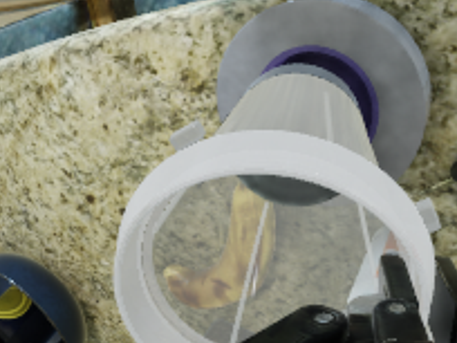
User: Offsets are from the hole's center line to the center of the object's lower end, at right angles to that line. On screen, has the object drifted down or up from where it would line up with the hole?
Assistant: Up
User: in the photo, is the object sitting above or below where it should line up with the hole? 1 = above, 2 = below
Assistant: 1
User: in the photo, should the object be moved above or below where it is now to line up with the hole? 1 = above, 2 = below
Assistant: 2
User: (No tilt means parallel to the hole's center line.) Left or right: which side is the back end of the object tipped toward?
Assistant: Right
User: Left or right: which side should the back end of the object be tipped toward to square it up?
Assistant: Left
